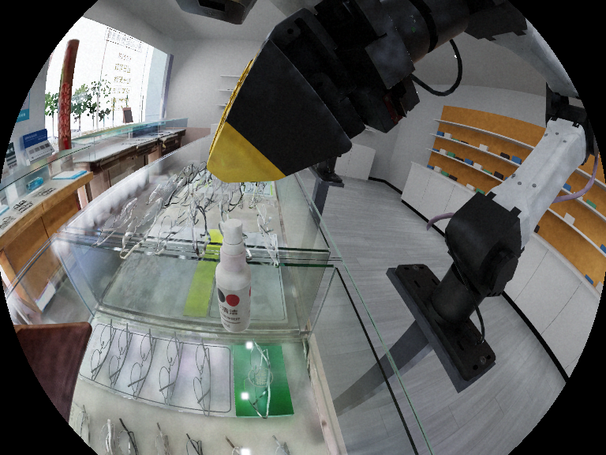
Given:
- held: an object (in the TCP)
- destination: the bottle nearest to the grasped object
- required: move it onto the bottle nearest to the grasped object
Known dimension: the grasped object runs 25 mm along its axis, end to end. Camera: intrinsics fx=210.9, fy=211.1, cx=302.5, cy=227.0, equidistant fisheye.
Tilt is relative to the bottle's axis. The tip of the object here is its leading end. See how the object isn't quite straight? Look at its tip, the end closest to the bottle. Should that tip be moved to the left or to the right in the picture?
Left

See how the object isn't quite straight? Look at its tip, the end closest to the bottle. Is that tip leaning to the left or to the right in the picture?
Right

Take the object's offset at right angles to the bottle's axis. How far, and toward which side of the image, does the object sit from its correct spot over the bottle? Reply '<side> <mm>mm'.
left 4.7mm

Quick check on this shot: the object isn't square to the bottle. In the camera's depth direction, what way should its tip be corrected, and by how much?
Toward the camera, 7°

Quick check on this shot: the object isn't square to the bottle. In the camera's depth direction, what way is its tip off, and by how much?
Away from the camera, 7°

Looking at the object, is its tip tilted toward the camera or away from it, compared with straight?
away
